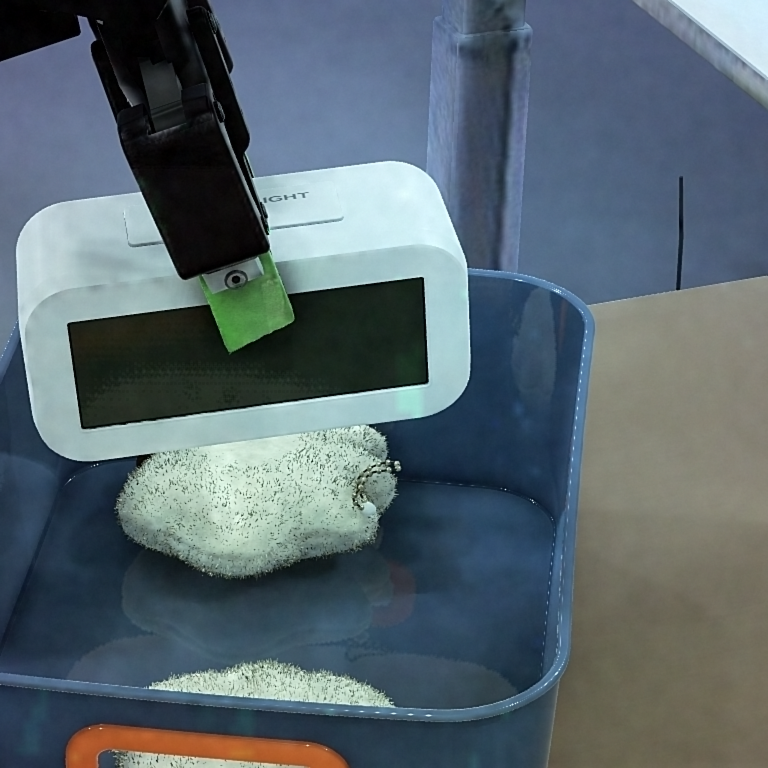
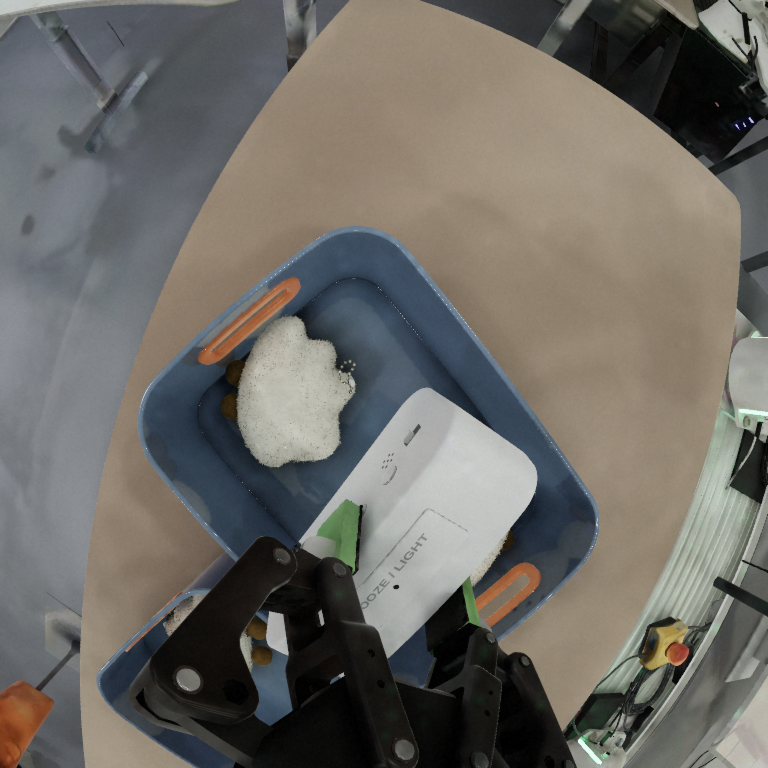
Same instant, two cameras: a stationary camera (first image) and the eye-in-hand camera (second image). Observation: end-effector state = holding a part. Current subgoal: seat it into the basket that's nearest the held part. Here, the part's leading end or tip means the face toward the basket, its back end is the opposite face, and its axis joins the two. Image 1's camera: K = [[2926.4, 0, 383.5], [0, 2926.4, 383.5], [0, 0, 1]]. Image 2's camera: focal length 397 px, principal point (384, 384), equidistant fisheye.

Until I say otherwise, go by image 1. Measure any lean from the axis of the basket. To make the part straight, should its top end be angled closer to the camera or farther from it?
It should be angled farther from the camera.
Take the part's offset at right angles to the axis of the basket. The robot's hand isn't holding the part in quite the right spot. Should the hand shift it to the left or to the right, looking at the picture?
It should shift it to the right.
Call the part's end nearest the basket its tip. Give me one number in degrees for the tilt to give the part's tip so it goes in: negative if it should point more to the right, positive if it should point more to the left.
+4.9°
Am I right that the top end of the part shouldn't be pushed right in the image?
No
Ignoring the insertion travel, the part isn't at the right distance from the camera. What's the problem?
It's too far from the camera.
